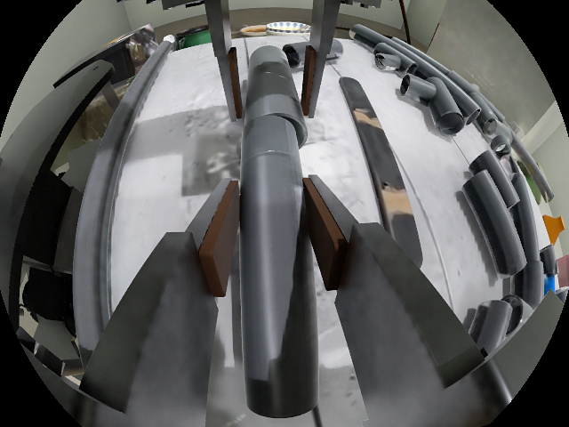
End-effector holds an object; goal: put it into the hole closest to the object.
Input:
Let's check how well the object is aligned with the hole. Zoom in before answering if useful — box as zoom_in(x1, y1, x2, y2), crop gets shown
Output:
zoom_in(110, 50, 410, 350)
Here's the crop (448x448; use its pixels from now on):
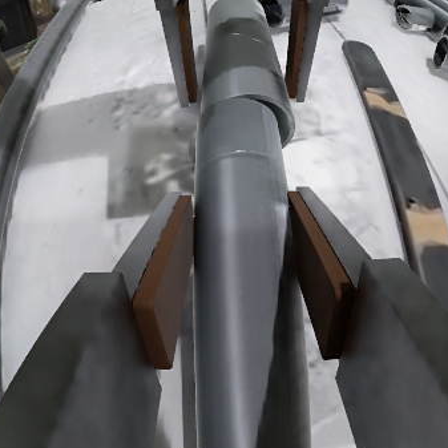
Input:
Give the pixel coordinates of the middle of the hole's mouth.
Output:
[247, 130]
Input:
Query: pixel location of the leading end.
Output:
[237, 127]
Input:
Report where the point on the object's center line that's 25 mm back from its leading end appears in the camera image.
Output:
[238, 189]
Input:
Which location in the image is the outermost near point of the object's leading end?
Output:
[233, 97]
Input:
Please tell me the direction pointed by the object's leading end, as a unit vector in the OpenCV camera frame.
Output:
[-0.06, -0.92, 0.38]
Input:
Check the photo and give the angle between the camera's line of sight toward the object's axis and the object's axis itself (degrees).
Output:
46
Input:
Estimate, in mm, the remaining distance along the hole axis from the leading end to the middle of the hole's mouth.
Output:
1.3 mm
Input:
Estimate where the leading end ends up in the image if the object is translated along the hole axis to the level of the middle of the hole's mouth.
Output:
[236, 125]
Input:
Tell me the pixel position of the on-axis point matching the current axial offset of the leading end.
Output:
[248, 133]
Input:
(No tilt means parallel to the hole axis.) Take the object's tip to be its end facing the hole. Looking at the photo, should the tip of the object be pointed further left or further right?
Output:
It should be pointed further left.
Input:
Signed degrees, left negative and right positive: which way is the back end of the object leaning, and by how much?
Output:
-2°
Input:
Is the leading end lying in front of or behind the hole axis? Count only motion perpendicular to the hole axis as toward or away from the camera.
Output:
In front
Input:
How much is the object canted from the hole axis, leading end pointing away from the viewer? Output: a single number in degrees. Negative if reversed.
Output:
-1
